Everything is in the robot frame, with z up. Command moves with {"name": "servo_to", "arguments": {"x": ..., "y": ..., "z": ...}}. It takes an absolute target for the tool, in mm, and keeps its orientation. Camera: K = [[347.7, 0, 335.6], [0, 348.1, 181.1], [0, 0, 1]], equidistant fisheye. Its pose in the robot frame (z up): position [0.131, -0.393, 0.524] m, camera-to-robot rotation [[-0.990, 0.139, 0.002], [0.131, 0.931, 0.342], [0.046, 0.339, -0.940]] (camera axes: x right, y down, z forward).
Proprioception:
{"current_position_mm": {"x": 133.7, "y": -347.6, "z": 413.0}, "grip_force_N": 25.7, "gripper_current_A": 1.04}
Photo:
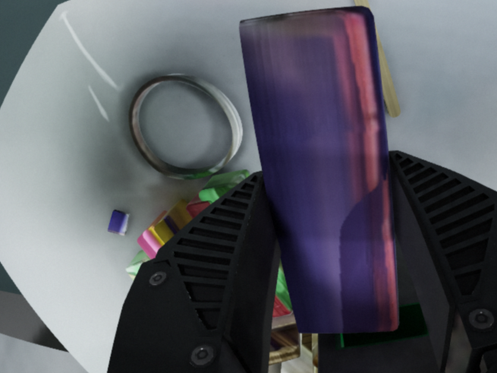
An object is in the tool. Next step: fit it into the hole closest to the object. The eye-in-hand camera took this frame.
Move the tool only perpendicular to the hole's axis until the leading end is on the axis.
{"name": "servo_to", "arguments": {"x": 117.2, "y": -347.6, "z": 410.9}}
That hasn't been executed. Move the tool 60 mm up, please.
{"name": "servo_to", "arguments": {"x": 133.7, "y": -347.6, "z": 473.0}}
